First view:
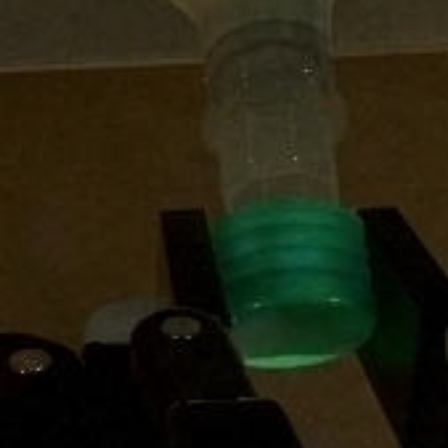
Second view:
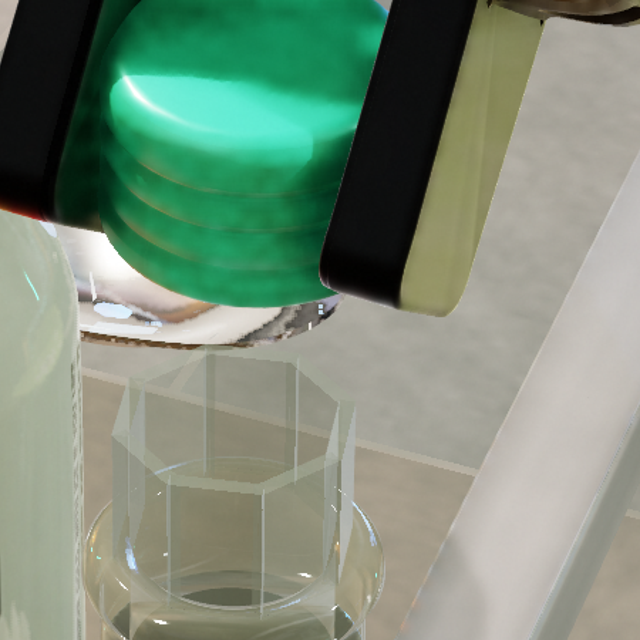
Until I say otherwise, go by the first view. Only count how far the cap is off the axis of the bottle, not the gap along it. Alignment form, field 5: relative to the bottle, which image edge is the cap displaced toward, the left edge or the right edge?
Left edge
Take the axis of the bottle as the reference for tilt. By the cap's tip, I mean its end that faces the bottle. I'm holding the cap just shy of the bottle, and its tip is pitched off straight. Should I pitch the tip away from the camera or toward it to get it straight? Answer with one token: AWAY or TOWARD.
AWAY
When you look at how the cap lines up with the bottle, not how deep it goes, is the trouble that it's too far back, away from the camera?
No
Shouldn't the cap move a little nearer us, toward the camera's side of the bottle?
No
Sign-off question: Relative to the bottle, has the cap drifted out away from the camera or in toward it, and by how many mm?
In toward the camera, 10.6 mm
